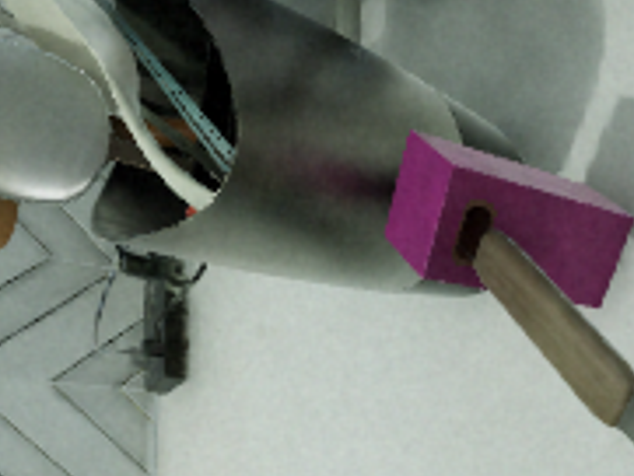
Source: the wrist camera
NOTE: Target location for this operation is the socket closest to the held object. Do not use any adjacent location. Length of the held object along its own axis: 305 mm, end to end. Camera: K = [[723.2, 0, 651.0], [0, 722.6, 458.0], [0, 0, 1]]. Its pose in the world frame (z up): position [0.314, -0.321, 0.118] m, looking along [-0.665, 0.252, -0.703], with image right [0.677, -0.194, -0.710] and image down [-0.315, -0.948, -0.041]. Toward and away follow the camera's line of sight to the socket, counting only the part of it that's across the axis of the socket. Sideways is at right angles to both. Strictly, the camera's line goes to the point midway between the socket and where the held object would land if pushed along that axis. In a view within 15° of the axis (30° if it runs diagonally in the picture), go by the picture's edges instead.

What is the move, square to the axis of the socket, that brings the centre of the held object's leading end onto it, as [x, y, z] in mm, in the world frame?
[2.1, 1.6, 4.0]
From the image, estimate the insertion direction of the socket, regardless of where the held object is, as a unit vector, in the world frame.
[-0.60, 0.80, 0.00]
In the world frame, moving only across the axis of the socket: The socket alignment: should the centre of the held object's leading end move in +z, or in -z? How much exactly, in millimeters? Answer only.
+z, 4.0 mm
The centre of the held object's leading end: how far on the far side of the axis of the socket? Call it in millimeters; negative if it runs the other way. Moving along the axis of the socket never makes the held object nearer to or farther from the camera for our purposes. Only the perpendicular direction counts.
+4.7
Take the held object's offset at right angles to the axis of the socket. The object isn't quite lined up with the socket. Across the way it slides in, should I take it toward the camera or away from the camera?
toward
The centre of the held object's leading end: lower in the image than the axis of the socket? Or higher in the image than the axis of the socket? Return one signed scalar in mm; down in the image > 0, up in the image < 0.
+0.7
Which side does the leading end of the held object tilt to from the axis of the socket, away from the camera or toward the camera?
toward
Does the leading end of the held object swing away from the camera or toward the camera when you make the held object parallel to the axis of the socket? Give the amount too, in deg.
away, 4°
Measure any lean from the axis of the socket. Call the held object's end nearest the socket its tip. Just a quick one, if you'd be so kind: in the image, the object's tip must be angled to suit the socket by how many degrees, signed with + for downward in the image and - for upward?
+3°
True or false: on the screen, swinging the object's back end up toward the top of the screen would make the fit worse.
False
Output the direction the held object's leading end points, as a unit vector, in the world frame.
[-0.53, 0.85, 0.05]
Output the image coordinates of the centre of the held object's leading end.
(485, 247)
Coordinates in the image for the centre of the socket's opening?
(473, 234)
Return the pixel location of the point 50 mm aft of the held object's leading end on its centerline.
(552, 321)
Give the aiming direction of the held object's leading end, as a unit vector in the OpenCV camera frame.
[-0.56, -0.64, 0.53]
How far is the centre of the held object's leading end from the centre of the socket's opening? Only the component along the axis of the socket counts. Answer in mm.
3.8 mm
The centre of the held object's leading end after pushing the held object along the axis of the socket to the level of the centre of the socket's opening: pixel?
(481, 243)
